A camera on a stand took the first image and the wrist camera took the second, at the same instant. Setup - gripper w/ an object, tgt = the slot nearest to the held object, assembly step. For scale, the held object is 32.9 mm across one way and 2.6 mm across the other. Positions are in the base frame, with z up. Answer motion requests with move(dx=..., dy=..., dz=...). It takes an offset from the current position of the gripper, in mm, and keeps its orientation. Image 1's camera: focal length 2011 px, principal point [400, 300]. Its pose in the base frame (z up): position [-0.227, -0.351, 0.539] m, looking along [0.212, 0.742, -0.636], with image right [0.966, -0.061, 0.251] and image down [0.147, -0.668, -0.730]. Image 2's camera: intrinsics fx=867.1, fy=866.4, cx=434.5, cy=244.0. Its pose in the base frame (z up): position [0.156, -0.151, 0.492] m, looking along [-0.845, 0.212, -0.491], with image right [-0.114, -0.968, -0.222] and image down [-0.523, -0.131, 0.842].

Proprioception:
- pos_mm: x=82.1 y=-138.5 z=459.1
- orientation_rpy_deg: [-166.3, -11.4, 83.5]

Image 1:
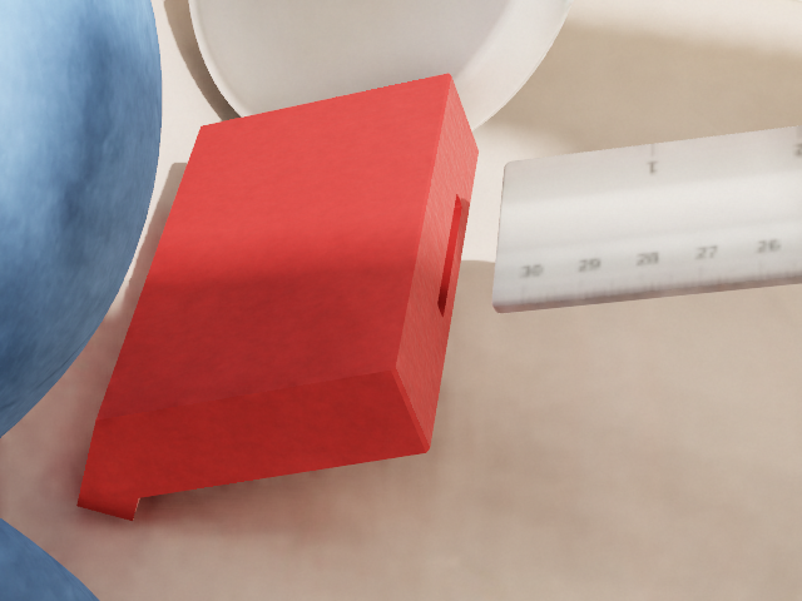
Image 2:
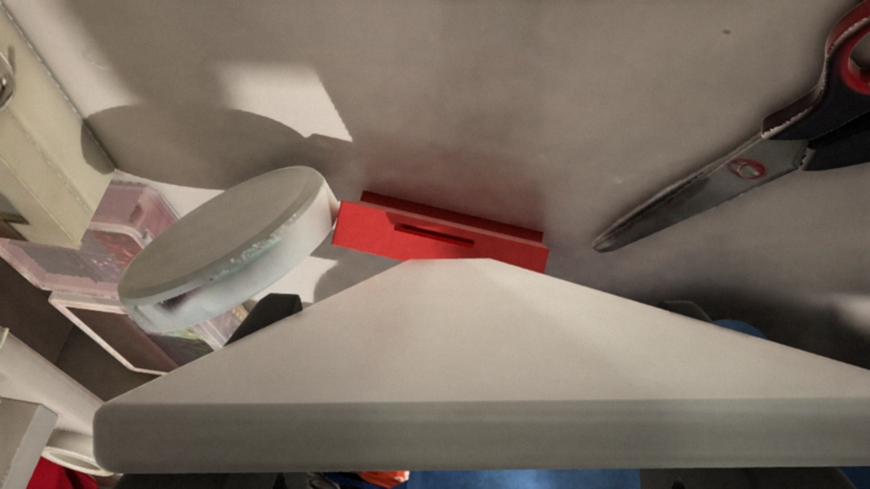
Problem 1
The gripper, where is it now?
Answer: x=82.1 y=-138.5 z=459.1
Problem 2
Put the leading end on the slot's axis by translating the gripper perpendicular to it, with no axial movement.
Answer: move(dx=6.2, dy=8.2, dz=-6.9)
